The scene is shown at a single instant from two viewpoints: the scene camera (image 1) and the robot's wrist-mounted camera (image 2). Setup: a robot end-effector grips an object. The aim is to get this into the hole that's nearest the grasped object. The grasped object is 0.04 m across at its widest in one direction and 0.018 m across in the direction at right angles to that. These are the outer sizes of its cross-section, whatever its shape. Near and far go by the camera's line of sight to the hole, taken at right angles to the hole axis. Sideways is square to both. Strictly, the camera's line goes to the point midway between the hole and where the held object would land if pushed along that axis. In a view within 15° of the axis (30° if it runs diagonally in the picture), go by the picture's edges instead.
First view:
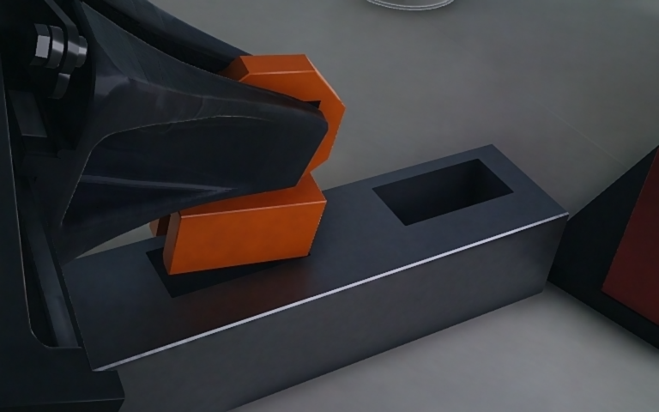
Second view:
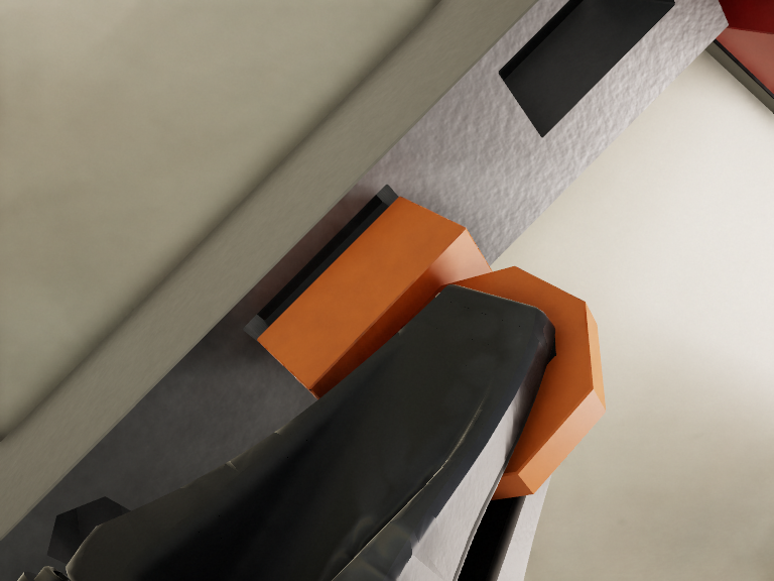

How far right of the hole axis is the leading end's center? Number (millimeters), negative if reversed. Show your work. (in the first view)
Leading end at (229, 241), hole at (229, 253)
Gap along the axis ≈ 4.6 mm
Pushed straight in, it lands at (229, 253)
Its miss has a component of 0.0 px left
Scale that way ≈ 3.66 px/mm
Offset = 0.0 / 3.66 = 0.0 mm
Answer: 0.0
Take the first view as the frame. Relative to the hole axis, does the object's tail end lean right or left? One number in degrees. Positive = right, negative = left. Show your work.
Leading end at (229, 241)
50 mm back along its center line: (269, 94)
If it were straight, that would be at (235, 84)
The difference has a component of 33.9 px right
At about 4.25 px/mm, that's 33.9 / 4.25 = 8.0 mm
Its tail end leans asin(8.0 / 50) = 9° that way, so its leading end points left
Answer: 9
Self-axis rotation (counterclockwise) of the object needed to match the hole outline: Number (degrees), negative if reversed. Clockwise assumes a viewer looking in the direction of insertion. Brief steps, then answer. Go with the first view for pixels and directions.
Across its leading end, its midline runs from (158, 250) to (295, 233)
Matched to the hole, that would run from (160, 255) to (293, 229)
So it's rolled about 5° clockwise
Answer: 5
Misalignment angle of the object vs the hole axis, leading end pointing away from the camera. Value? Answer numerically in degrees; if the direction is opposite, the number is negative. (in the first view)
3
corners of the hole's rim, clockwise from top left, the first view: (145, 252), (279, 214), (311, 255), (171, 298)
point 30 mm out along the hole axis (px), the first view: (232, 166)
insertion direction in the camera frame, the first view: [-0.10, 0.77, 0.63]
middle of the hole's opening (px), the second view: (344, 284)
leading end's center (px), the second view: (352, 293)
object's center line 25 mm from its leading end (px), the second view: (425, 344)
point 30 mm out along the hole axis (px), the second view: (406, 349)
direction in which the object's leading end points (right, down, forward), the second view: [-0.55, -0.36, 0.75]
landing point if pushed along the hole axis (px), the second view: (344, 284)
